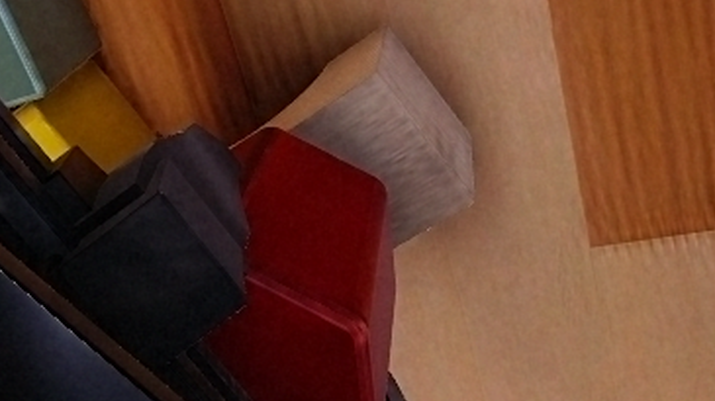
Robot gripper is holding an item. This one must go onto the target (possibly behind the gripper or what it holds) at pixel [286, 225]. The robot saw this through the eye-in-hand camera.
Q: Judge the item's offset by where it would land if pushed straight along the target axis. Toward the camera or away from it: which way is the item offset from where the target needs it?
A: Toward

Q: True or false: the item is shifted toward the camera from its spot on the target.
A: True
